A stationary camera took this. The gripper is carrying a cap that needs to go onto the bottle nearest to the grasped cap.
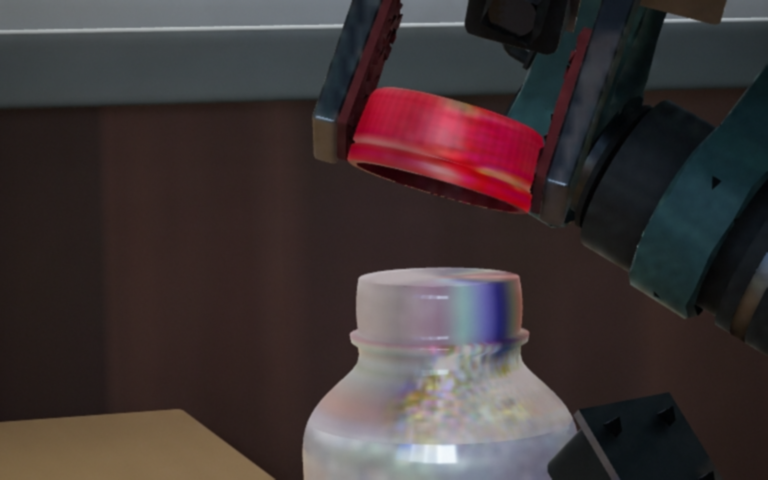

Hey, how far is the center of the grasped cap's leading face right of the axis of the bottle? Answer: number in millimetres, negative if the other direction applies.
-0.1

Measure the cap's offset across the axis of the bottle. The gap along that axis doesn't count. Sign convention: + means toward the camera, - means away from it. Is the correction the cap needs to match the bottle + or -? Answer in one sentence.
The correction is -.

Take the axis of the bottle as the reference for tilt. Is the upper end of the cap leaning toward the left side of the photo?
No

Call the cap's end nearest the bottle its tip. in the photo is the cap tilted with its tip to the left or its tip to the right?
left

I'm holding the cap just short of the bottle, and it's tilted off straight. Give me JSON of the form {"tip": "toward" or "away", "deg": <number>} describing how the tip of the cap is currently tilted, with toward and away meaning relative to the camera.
{"tip": "toward", "deg": 10}

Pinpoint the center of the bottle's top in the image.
(438, 277)

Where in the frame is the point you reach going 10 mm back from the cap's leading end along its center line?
(450, 143)

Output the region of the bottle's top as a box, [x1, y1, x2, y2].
[357, 267, 520, 288]

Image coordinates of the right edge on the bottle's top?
(520, 276)

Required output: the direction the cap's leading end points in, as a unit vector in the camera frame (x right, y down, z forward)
[-0.28, 0.96, -0.06]

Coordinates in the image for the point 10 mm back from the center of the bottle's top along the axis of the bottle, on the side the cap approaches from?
(438, 232)

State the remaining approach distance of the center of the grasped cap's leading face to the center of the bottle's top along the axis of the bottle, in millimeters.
20.3 mm

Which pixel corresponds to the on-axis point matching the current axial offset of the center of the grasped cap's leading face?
(437, 185)

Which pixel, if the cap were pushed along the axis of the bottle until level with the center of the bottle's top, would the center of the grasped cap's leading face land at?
(438, 280)

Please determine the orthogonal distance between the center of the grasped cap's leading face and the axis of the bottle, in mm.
5.1
